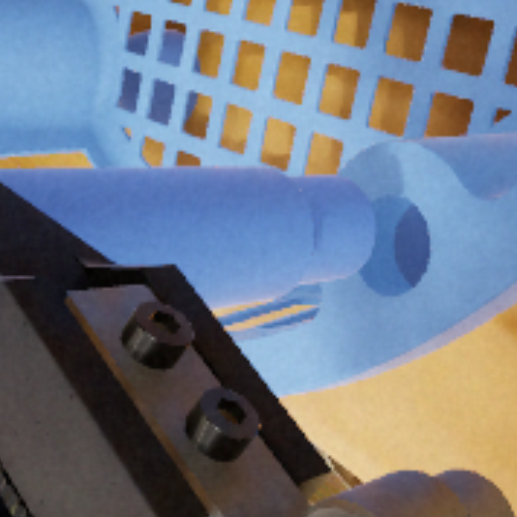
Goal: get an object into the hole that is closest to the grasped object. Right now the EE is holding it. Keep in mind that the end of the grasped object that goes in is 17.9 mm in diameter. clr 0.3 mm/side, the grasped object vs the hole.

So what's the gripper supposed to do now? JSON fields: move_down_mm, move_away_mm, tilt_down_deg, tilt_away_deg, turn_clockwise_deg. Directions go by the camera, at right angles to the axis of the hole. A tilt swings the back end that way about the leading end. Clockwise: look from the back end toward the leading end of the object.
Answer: {"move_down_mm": 3.3, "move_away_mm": 1.7, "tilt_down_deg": -4, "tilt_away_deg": 7, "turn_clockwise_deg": 0}

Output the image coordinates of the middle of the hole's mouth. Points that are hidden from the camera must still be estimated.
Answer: (390, 245)

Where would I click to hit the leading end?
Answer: (336, 226)

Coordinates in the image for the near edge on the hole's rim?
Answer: (430, 246)

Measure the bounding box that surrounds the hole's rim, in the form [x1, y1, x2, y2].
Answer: [353, 195, 430, 296]

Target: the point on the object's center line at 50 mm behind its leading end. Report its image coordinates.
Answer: (117, 245)

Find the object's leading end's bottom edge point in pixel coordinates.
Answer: (337, 278)

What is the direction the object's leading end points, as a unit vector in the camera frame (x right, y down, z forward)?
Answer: [0.62, -0.07, 0.78]

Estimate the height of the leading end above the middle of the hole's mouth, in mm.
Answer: 16 mm

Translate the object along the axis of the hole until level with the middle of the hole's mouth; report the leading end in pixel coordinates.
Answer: (397, 227)
